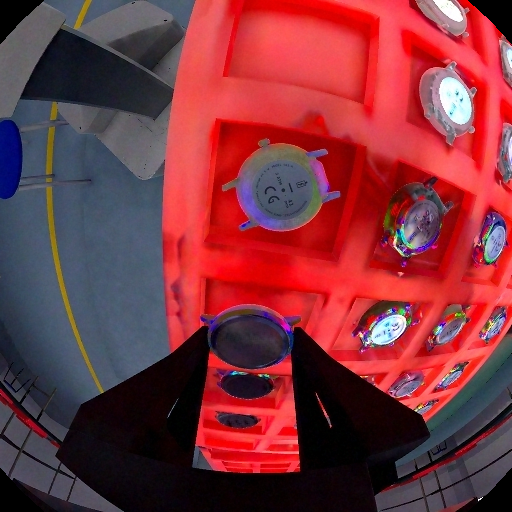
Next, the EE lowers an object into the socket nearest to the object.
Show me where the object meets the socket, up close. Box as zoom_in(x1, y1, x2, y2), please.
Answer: zoom_in(160, 170, 380, 390)
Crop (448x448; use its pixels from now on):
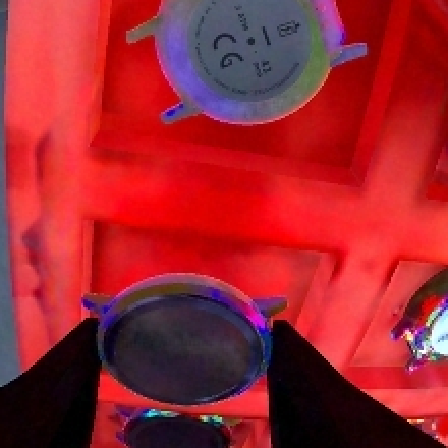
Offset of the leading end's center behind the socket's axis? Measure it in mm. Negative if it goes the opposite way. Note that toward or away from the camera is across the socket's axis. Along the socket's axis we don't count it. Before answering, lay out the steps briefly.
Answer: Leading end at (185, 327), socket at (197, 317)
Gap along the axis ≈ 12.5 mm
Pushed straight in, it lands at (187, 296)
Its miss has a component of 20.3 px toward the viewer
Scale that way ≈ 2.62 px/mm
Offset = 20.3 / 2.62 = 7.7 mm
Answer: -7.7
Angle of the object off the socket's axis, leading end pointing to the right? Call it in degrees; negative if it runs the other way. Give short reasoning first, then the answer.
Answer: Leading end at (185, 327)
10 mm back along its center line: (183, 354)
If it were straight, that would be at (183, 355)
The difference has a component of 0.2 px to the left
At about 4.16 px/mm, that's 0.2 / 4.16 = 0.0 mm
Its back end leans asin(0.0 / 10) = 0° that way
Answer: 0
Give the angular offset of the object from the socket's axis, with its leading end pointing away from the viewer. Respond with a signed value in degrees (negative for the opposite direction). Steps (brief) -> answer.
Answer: If it were straight, the object would be seen about 44° from end-on
It's seen about 43° from end-on
Its back end leans 44 - 43 = 1° toward the viewer, so its leading end points away from the viewer
Answer: 1
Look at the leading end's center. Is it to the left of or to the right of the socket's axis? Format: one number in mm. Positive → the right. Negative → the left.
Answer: -3.1
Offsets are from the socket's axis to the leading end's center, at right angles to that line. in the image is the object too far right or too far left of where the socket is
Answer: too far left
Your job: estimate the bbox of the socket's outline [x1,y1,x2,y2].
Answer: [81, 217, 339, 388]
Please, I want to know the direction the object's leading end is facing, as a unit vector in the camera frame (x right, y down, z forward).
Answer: [0.03, -0.40, 0.91]
